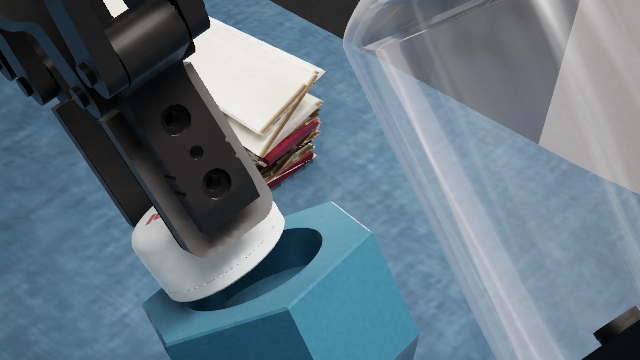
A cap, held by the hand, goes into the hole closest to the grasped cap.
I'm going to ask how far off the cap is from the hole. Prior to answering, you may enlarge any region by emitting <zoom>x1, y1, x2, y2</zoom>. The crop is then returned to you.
<zoom>130, 70, 410, 350</zoom>
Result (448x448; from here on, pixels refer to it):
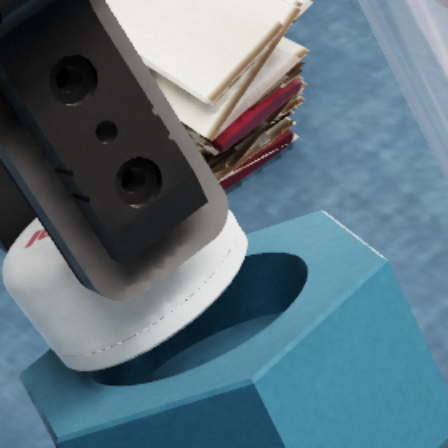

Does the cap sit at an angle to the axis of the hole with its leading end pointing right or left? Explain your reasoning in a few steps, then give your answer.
Leading end at [155, 302]
10 mm back along its center line: [117, 248]
If it were straight, that would be at [126, 243]
The difference has a component of 10.2 px left
At about 7.04 px/mm, that's 10.2 / 7.04 = 1.4 mm
Its tail end leans asin(1.4 / 10) = 8° that way, so its leading end points right
Answer: Right

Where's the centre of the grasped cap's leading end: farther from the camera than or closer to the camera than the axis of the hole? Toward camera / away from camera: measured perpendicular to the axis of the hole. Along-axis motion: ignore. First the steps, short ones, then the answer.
Leading end at [155, 302], hole at [196, 317]
Gap along the axis ≈ 3.0 mm
Pushed straight in, it lands at [164, 319]
Its miss has a component of 12.1 px farther from the camera
Scale that way ≈ 2.44 px/mm
Offset = 12.1 / 2.44 = 5.0 mm
Answer: Farther
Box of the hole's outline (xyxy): [86, 252, 307, 386]
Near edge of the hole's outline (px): [217, 357]
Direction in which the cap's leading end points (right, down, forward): [0.53, 0.79, 0.32]
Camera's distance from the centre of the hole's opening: 32.4 cm
